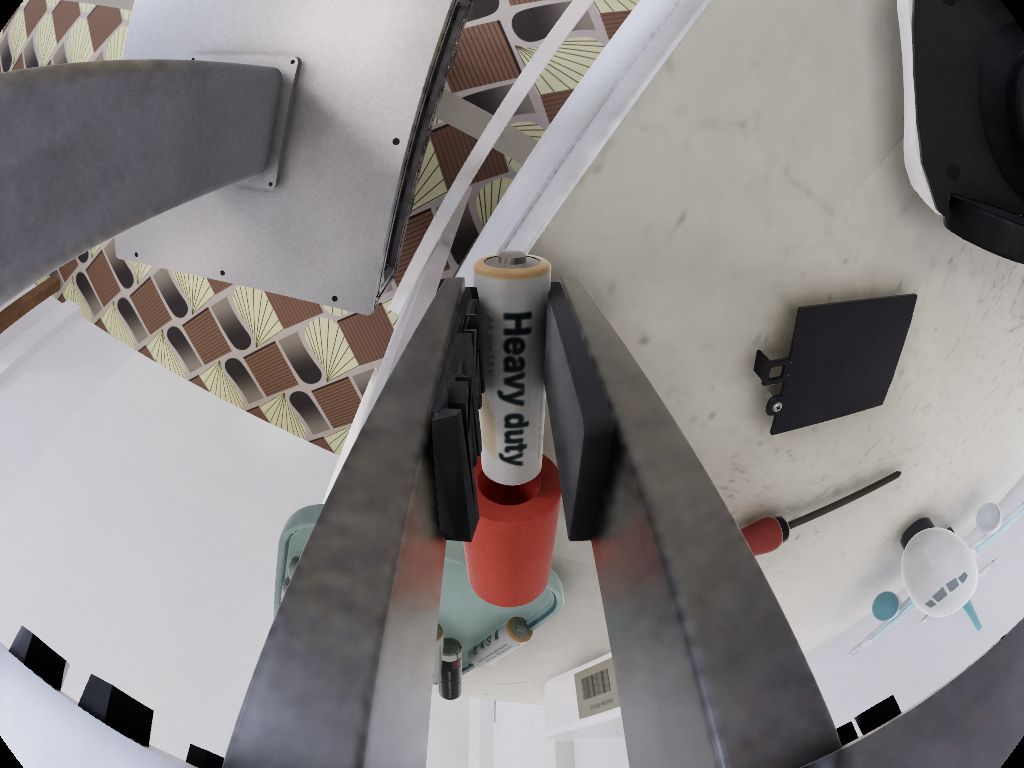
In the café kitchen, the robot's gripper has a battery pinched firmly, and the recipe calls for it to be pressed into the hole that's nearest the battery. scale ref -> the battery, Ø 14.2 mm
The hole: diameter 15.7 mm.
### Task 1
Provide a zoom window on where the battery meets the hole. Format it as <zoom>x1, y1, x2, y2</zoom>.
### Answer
<zoom>360, 260, 690, 590</zoom>
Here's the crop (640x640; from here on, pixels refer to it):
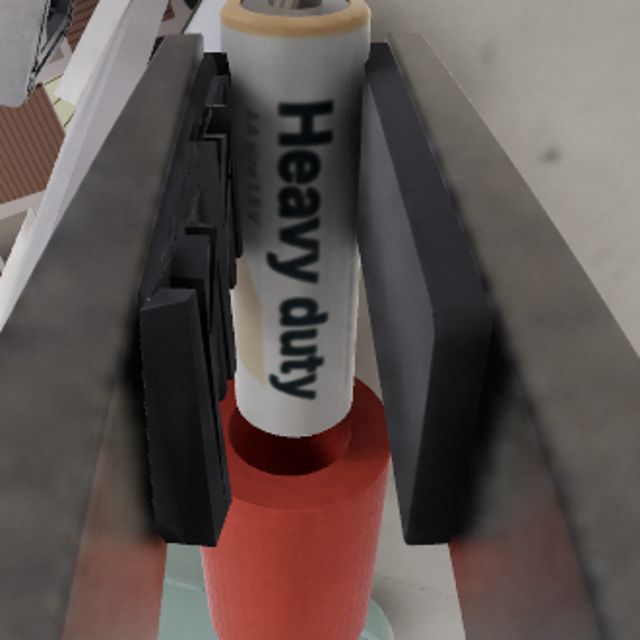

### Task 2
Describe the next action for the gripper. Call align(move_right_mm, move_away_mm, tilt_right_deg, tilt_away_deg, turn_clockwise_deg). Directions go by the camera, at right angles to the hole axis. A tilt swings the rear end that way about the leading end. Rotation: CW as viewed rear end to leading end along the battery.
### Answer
align(-0.5, 0.1, 0, -4, 0)

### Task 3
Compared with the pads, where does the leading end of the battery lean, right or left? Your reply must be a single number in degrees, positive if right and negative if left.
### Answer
0

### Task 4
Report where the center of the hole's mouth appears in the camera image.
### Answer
(289, 428)

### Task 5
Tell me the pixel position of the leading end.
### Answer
(294, 401)

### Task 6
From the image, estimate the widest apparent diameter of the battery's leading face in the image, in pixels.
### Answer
115 px

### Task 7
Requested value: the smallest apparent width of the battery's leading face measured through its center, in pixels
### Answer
76 px

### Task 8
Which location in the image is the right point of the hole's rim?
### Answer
(351, 428)

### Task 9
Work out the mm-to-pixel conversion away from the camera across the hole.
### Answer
5.8

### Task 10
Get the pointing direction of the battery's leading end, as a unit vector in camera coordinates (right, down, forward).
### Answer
[0.00, 0.86, 0.51]

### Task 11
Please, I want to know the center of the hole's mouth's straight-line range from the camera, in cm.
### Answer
10.6 cm

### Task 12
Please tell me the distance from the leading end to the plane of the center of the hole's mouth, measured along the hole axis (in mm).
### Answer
5.1 mm

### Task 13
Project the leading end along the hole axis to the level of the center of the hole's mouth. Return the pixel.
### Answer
(293, 429)

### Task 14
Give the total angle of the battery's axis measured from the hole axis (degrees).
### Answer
4°
